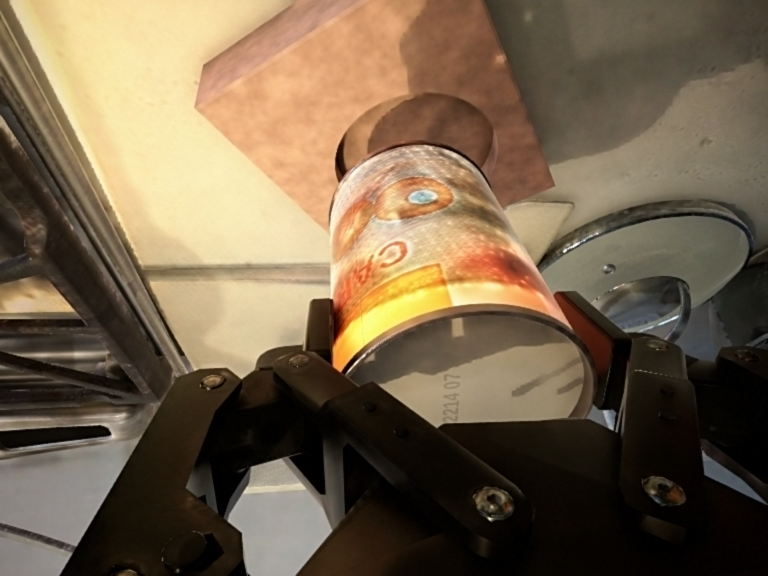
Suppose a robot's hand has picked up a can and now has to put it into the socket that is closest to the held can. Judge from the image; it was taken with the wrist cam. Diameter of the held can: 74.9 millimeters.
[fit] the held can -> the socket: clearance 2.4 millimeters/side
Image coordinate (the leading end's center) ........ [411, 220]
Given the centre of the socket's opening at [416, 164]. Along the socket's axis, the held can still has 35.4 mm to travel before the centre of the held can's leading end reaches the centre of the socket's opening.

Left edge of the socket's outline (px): [337, 179]
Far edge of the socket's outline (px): [424, 218]
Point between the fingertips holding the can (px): [438, 312]
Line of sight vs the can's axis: 31 degrees
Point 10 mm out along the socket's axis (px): [418, 178]
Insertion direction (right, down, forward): [-0.08, -0.82, 0.56]
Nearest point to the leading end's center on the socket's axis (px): [425, 218]
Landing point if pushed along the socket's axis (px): [403, 167]
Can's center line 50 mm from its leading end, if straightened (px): [426, 314]
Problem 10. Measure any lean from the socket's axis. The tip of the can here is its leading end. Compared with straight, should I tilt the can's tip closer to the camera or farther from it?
Closer to the camera.
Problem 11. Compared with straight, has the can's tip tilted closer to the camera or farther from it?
Farther from the camera.
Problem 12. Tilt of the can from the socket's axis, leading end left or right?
Left
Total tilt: 18 degrees
